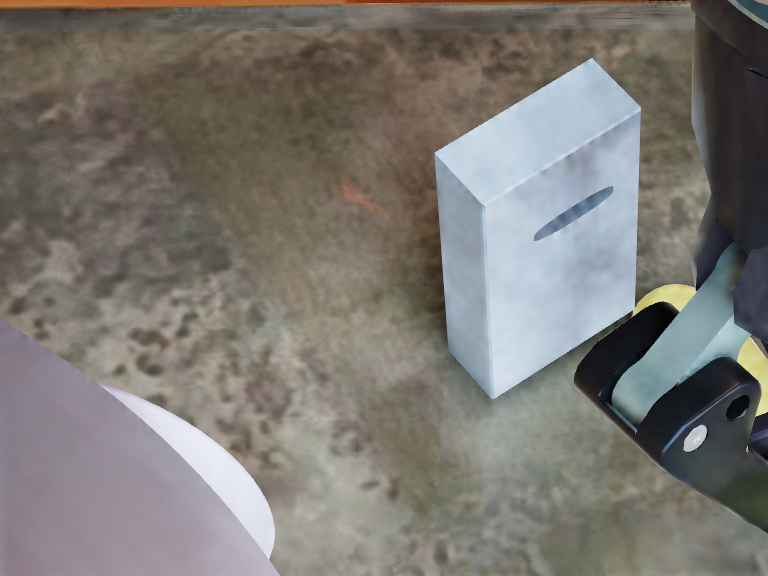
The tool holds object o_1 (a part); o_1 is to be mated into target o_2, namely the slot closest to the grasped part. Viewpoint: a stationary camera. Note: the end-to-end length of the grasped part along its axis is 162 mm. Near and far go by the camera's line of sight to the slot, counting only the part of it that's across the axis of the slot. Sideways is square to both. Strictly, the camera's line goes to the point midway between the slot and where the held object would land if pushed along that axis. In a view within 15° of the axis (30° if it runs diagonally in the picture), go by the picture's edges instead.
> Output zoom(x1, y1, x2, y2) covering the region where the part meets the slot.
zoom(348, 90, 768, 510)
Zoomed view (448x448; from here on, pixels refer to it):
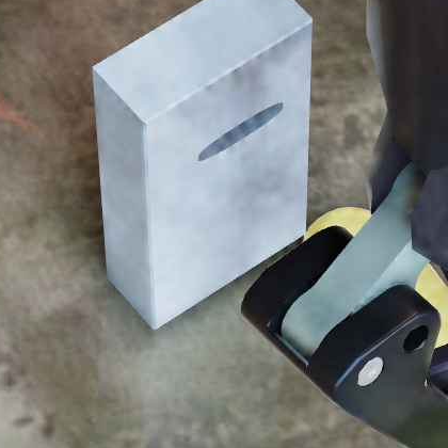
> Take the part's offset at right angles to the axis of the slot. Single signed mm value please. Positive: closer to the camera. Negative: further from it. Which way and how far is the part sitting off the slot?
-4.6
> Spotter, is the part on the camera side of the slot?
No
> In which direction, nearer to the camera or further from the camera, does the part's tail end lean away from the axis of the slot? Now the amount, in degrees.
nearer, 3°
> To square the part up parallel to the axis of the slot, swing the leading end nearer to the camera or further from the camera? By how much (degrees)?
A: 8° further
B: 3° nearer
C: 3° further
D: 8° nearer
B
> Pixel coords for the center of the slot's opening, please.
(241, 131)
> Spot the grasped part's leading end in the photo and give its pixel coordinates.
(321, 217)
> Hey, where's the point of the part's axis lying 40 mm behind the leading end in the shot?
(438, 342)
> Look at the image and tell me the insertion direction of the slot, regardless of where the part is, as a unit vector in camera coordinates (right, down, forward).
[-0.58, -0.66, 0.49]
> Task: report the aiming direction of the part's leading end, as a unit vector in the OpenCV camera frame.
[-0.55, -0.64, 0.53]
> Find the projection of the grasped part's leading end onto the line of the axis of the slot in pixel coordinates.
(315, 210)
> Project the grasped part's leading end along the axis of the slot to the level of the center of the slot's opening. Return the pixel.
(247, 139)
